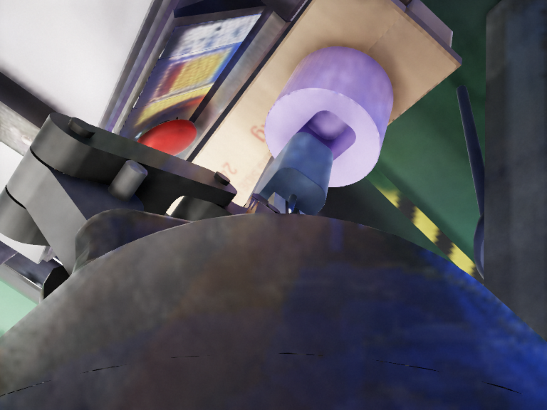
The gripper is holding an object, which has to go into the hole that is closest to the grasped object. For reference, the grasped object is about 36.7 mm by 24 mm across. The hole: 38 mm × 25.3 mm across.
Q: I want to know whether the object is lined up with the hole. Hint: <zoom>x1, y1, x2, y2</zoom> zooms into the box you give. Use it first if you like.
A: <zoom>230, 90, 430, 290</zoom>
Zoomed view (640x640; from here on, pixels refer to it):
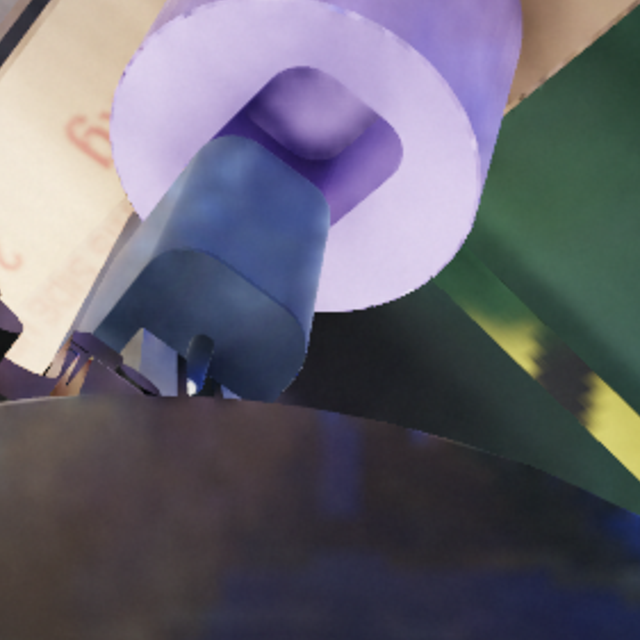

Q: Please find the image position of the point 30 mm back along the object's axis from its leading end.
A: (188, 327)

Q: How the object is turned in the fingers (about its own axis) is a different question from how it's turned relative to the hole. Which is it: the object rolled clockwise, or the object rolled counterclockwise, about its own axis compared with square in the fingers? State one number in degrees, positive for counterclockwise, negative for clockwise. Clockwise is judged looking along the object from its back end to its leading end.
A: 0

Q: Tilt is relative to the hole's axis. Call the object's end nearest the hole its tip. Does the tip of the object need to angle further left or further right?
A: Further right

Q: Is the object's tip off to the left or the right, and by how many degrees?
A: The left, 2°

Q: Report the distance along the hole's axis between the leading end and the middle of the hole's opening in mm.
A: 18.9 mm

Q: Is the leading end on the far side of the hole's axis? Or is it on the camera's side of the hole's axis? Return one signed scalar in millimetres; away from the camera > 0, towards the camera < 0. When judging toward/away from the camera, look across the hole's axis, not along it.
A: +5.3

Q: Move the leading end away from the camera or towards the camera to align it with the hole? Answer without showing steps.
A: Towards

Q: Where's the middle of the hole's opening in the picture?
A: (287, 168)

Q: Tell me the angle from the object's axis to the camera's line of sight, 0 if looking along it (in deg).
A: 23°

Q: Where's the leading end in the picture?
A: (217, 247)

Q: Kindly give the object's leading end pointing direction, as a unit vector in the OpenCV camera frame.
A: [0.18, -0.45, 0.88]

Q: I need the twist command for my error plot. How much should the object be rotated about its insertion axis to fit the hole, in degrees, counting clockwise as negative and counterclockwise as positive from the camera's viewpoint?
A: -4°

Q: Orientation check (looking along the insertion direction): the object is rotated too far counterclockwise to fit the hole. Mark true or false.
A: True

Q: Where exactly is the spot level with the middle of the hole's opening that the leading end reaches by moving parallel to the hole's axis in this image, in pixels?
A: (249, 178)

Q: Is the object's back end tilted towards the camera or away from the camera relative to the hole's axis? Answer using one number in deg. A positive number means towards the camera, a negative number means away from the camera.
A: +19

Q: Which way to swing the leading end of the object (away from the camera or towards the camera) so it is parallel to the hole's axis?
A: Towards
